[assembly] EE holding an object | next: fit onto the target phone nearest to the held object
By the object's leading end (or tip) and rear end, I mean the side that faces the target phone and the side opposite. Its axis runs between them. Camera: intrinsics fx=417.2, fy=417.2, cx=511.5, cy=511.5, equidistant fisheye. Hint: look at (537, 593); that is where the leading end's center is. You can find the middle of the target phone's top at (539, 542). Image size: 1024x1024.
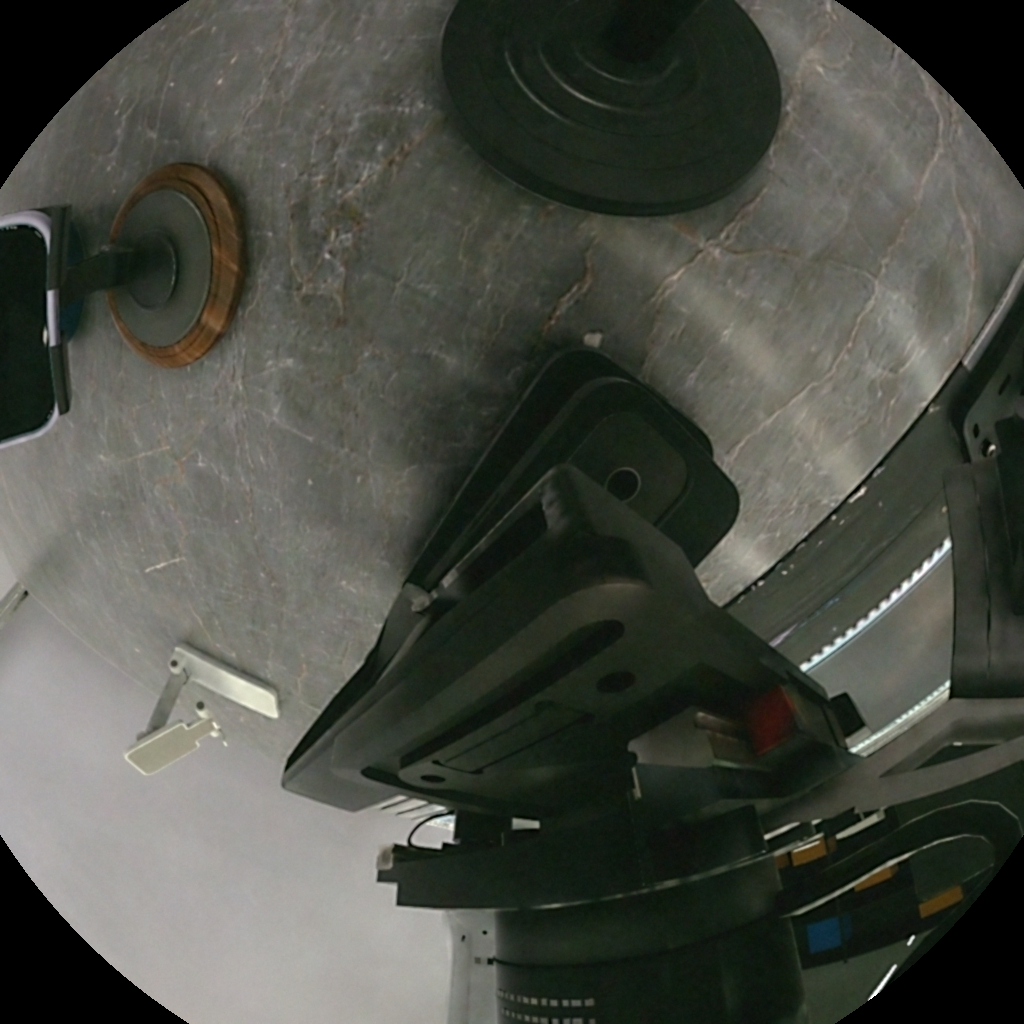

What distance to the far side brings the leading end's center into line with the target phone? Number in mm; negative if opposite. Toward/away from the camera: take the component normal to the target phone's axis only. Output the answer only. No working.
-0.6
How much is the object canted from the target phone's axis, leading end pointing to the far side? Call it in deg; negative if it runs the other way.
8
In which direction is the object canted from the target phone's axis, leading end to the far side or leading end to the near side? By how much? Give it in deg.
far side, 8°
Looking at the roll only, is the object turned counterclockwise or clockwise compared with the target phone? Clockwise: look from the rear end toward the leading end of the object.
clockwise
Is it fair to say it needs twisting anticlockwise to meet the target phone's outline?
Yes
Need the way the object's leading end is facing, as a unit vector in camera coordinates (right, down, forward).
[-0.13, -0.45, 0.88]
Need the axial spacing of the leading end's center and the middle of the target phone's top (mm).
29.0 mm
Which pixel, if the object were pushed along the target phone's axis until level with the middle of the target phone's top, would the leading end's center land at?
(538, 543)
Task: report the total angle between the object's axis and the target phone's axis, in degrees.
13°
